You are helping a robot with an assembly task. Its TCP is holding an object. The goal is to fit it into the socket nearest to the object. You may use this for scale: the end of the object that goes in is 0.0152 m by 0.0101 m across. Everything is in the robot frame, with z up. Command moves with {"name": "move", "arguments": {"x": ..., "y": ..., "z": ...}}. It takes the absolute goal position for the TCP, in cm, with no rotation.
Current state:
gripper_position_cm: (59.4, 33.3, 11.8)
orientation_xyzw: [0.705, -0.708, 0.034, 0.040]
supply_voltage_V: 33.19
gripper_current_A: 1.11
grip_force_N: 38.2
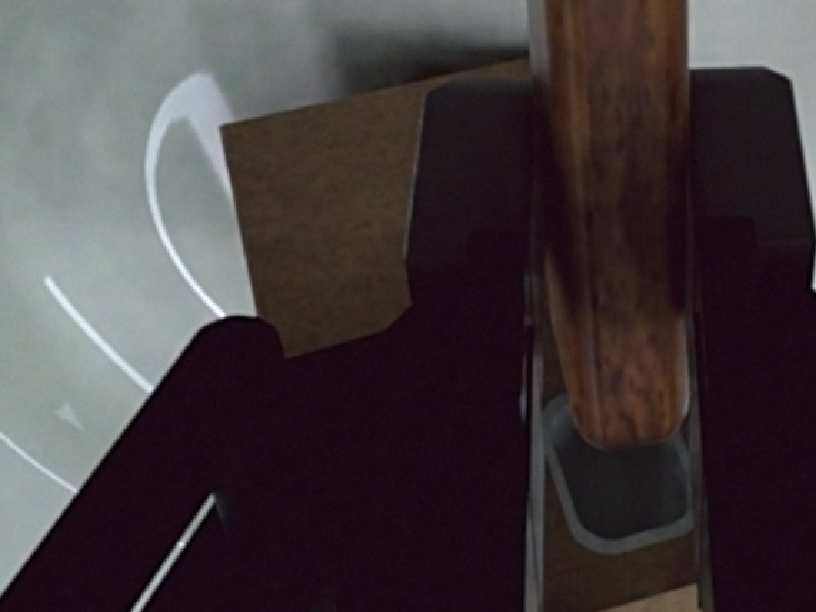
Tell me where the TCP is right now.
(59.4, 33.3, 11.8)
